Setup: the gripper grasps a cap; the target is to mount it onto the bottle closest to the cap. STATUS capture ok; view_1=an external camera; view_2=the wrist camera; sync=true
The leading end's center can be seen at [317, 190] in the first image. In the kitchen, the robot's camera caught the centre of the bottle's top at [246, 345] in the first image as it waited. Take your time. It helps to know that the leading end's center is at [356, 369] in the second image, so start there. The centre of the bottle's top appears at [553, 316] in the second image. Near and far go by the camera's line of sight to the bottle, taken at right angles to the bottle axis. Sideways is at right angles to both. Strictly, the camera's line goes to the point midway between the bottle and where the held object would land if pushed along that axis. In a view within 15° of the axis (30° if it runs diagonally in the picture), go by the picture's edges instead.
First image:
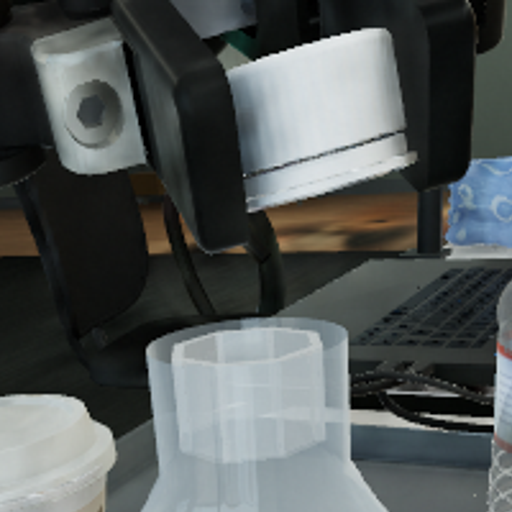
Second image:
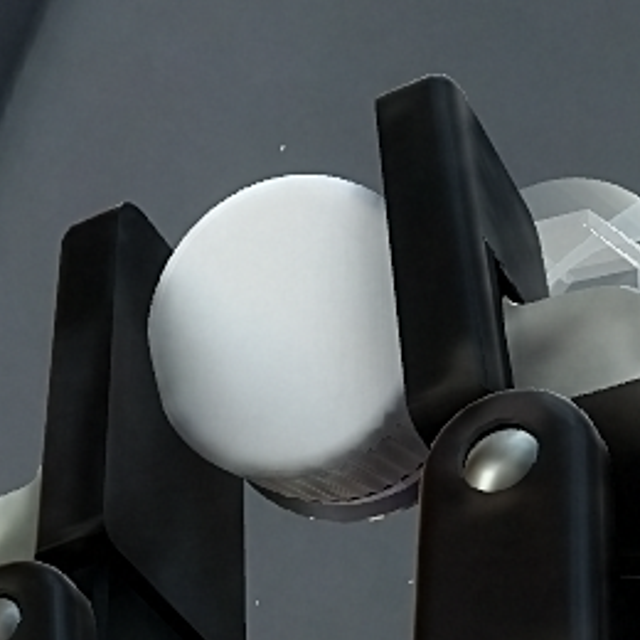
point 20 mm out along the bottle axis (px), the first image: [236, 187]
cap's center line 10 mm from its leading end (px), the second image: [313, 340]
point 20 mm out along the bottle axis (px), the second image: [451, 245]
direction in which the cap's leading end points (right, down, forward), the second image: [0.39, 0.25, 0.89]
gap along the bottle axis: 18 mm
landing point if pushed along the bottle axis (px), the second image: [453, 421]
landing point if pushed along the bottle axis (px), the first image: [321, 324]

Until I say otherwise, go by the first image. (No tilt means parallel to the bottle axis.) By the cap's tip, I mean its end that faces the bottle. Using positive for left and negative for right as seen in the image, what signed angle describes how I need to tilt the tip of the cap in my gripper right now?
10°

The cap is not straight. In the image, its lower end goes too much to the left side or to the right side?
right

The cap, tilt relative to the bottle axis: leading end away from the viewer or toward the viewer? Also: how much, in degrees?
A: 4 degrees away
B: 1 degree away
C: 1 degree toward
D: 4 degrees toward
D

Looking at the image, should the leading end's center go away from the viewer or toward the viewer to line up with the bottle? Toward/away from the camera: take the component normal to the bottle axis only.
toward
